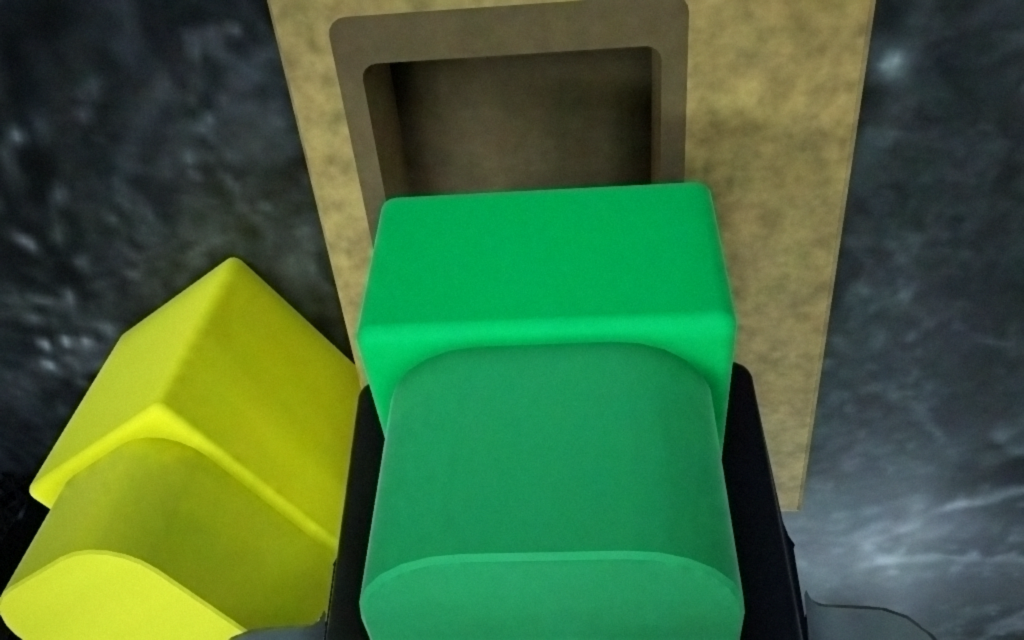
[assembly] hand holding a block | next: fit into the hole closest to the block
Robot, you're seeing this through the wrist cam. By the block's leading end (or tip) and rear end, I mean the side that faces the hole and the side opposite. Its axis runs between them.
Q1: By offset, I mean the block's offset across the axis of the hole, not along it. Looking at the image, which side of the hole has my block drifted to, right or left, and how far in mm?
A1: Right, 4.2 mm
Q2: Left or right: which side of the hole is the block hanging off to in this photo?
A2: right
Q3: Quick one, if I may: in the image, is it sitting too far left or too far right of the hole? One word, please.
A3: right
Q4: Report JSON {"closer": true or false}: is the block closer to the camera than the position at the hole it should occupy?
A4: {"closer": false}
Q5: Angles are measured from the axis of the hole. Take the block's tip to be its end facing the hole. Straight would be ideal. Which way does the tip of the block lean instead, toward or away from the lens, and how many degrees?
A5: Toward the lens, 7°
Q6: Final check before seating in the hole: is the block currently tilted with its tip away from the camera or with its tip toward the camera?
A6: It is tilted with its tip 7° toward the camera.
